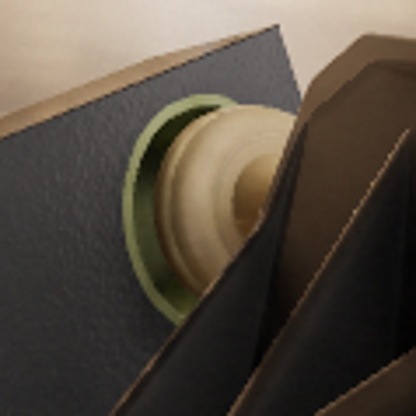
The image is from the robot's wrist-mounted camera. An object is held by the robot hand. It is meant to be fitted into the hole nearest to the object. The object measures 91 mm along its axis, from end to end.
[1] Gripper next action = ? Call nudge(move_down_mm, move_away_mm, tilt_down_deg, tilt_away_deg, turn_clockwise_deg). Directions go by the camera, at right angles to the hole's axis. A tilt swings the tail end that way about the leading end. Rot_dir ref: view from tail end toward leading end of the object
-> nudge(0.1, -1.6, -1, 16, 0)

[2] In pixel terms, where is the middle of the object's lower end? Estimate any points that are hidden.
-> (239, 207)

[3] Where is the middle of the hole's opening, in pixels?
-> (213, 210)

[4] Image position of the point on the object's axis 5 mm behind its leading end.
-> (253, 206)

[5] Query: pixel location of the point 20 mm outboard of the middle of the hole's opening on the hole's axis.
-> (301, 201)

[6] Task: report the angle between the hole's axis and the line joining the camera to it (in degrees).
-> 40°

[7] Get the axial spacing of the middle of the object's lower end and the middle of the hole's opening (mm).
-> 4.4 mm

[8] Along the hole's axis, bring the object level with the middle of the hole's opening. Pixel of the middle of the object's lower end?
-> (221, 209)

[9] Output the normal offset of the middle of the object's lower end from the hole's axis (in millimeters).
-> 1.6 mm
